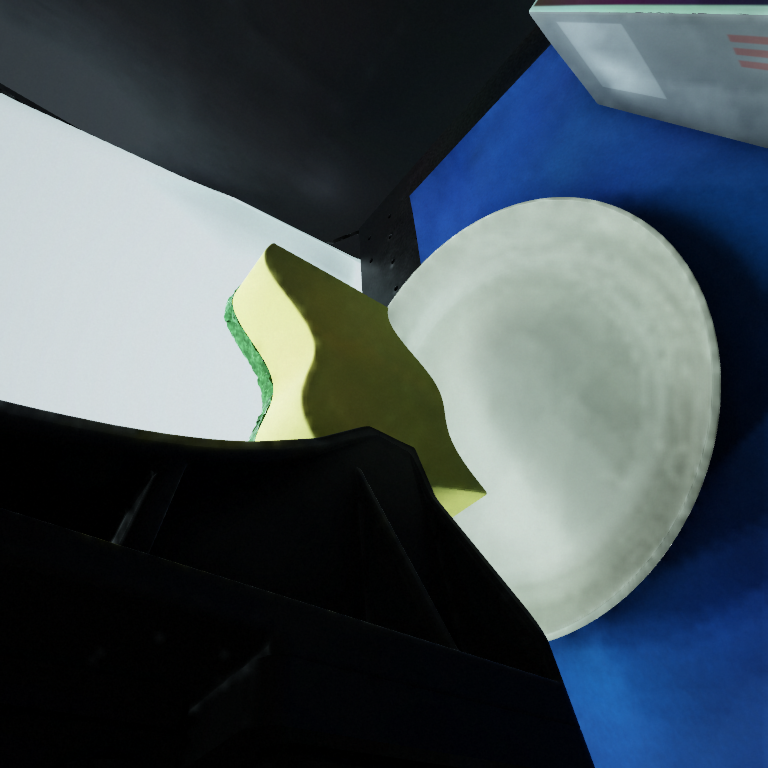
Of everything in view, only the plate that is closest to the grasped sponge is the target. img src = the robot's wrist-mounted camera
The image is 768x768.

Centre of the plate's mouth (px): (457, 399)
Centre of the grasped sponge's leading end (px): (413, 406)
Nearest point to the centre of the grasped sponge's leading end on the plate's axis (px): (417, 383)
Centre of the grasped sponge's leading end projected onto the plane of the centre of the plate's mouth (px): (454, 420)

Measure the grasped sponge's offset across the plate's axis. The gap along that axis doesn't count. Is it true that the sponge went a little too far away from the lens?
No

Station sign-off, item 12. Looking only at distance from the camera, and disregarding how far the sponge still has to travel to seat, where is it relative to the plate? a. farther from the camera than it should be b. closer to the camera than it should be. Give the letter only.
b

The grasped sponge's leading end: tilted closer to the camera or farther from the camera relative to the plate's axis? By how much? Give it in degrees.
8° farther

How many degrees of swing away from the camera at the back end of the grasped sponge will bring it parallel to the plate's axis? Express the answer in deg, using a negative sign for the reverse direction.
8
